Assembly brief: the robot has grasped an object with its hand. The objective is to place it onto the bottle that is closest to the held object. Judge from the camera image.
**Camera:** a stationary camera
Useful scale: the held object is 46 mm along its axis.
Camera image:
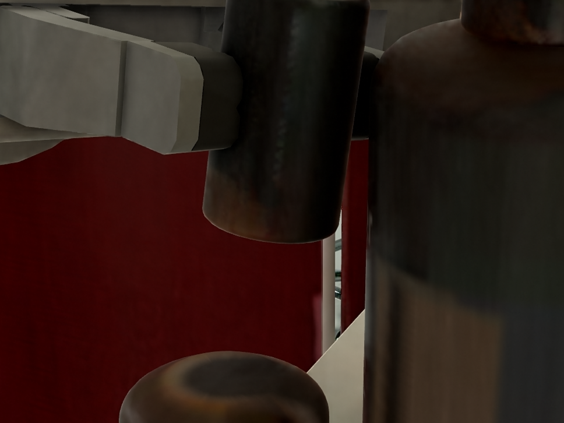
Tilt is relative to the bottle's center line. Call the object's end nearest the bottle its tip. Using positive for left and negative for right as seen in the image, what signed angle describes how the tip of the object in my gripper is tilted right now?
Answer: 8°
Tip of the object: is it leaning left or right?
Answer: Left.
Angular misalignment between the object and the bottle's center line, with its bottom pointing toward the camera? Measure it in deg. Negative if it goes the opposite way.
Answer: 1
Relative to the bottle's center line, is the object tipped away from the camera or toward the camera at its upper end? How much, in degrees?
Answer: Away, 1°
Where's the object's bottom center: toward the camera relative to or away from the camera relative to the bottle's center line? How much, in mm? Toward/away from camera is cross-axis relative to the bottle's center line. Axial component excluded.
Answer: Away, 8.0 mm
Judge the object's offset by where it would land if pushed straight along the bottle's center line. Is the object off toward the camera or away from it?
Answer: away
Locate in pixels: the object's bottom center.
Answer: (269, 221)
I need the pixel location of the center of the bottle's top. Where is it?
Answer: (223, 376)
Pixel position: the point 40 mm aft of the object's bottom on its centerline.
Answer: (296, 20)
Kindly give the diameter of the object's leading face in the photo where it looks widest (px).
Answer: 136 px
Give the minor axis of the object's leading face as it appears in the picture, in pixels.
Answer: 44 px
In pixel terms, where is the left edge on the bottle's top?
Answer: (156, 378)
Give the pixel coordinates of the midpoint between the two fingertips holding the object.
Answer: (299, 106)
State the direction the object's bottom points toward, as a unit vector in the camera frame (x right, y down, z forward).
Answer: [-0.13, 0.92, 0.36]
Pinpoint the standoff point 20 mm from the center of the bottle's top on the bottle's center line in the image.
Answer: (220, 285)
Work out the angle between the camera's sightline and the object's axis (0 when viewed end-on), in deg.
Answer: 71°
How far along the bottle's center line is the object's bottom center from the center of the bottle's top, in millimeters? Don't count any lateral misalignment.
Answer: 30.1 mm
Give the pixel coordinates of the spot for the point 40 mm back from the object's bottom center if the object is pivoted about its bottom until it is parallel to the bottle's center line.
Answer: (266, 20)
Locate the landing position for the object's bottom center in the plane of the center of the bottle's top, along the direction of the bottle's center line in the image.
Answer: (271, 357)
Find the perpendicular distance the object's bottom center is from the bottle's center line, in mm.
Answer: 12.8 mm
